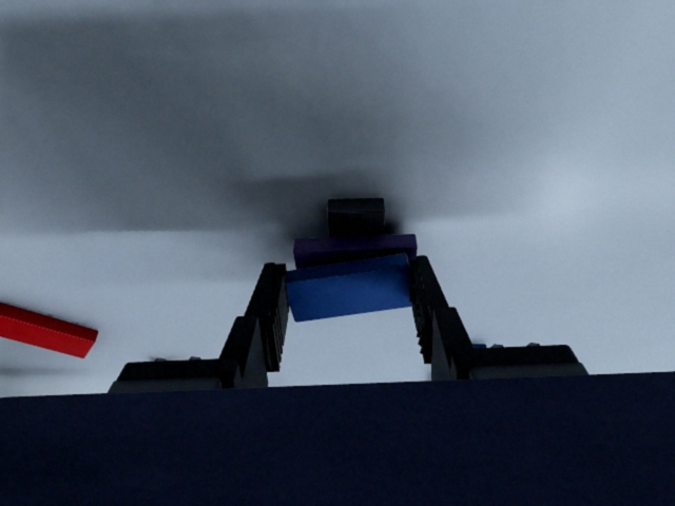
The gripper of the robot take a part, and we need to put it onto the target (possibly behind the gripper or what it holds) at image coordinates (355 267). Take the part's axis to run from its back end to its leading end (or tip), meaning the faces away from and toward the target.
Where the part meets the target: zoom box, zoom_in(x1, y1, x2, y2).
zoom_in(220, 200, 440, 420)
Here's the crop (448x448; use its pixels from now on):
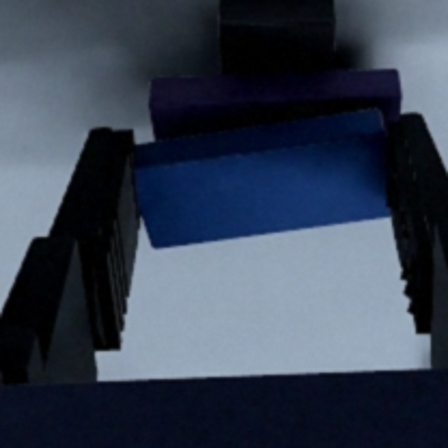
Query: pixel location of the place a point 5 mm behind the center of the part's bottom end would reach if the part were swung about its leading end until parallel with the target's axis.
x=262, y=191
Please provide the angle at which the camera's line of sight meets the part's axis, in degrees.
41 deg
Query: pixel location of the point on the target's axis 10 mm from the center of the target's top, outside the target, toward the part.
x=277, y=183
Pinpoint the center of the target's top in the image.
x=276, y=136
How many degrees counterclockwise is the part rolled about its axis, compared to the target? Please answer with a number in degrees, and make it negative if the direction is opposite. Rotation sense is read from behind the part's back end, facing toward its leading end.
8
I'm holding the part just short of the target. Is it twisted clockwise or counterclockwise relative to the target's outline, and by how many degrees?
Counterclockwise, 8 degrees.
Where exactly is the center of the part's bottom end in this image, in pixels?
x=262, y=168
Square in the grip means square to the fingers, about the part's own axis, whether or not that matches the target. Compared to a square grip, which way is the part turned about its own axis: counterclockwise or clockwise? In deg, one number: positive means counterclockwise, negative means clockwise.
7
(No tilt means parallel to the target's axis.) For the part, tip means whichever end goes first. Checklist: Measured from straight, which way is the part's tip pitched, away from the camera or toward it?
The tip is pitched 13° away from the camera.
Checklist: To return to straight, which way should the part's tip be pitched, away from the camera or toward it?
The tip should be pitched 13° toward the camera.
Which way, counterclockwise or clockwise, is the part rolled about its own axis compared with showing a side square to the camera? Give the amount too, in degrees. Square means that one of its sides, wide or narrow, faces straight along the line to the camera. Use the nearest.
counterclockwise, 9 deg
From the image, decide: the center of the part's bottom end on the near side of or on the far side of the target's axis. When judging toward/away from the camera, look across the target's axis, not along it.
far side
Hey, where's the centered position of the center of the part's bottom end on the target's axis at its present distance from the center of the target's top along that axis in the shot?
x=276, y=161
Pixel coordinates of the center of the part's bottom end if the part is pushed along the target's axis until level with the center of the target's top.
x=261, y=143
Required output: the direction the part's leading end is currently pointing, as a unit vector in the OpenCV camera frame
[0.00, -0.61, 0.79]
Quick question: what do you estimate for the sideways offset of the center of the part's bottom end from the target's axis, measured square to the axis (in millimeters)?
3.1 mm
